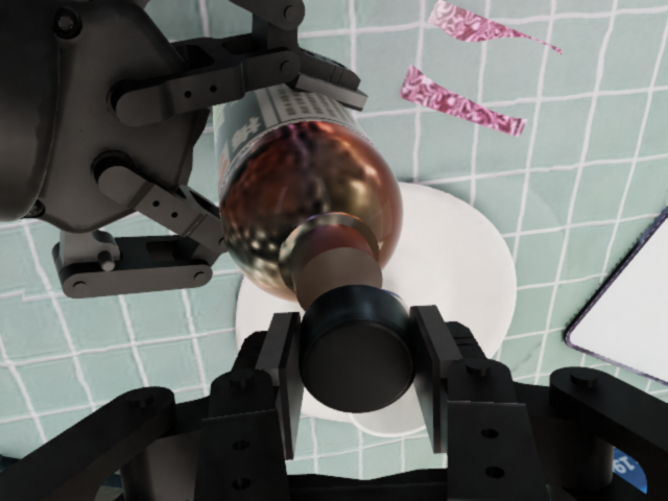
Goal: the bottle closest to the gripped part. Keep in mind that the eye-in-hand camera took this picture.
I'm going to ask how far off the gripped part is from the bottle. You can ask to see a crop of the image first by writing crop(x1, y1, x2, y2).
crop(240, 220, 470, 450)
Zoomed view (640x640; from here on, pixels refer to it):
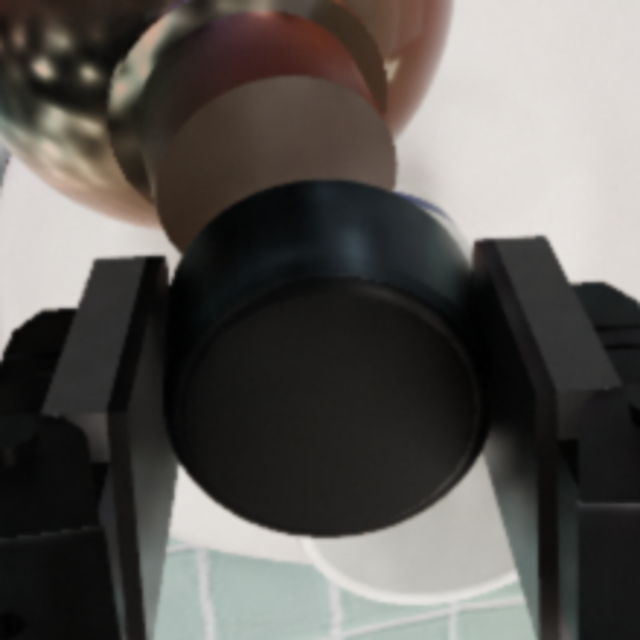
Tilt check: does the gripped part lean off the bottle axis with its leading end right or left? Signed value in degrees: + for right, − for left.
9
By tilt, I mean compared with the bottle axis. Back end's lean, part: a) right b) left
b
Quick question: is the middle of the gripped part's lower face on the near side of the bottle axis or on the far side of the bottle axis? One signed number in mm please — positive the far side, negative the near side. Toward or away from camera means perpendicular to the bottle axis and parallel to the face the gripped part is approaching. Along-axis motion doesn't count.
9
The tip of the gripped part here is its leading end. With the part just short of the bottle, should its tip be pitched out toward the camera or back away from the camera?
Out toward the camera
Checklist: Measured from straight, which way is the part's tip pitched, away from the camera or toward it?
The tip is pitched 7° away from the camera.
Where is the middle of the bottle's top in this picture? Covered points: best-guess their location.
(277, 184)
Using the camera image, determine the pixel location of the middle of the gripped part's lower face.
(321, 313)
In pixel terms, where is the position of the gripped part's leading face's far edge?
(364, 432)
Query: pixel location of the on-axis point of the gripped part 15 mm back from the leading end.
(329, 406)
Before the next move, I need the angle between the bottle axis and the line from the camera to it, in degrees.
35 degrees
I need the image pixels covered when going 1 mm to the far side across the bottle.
8.1
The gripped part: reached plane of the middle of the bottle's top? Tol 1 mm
no
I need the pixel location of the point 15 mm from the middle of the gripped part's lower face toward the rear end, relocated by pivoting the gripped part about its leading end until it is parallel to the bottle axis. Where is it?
(360, 414)
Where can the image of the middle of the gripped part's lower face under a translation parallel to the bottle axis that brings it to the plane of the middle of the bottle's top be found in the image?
(299, 253)
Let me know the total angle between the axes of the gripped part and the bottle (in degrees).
12 degrees
